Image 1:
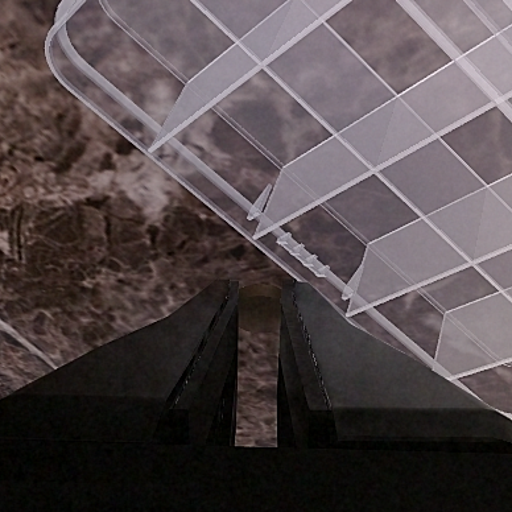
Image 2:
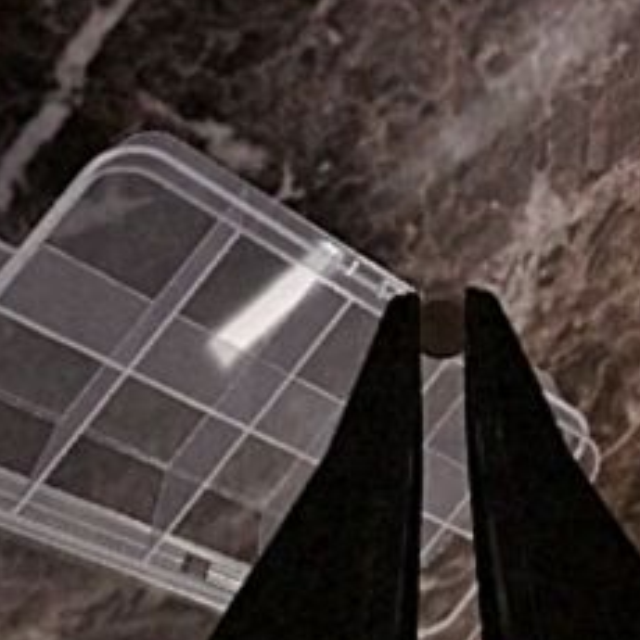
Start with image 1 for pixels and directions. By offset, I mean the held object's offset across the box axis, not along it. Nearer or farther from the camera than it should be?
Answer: farther

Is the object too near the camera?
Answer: No

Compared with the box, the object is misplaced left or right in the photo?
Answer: Left

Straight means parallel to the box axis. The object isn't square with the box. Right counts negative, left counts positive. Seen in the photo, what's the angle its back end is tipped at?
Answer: -15°

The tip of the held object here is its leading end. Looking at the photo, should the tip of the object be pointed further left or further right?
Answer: It should be pointed further right.
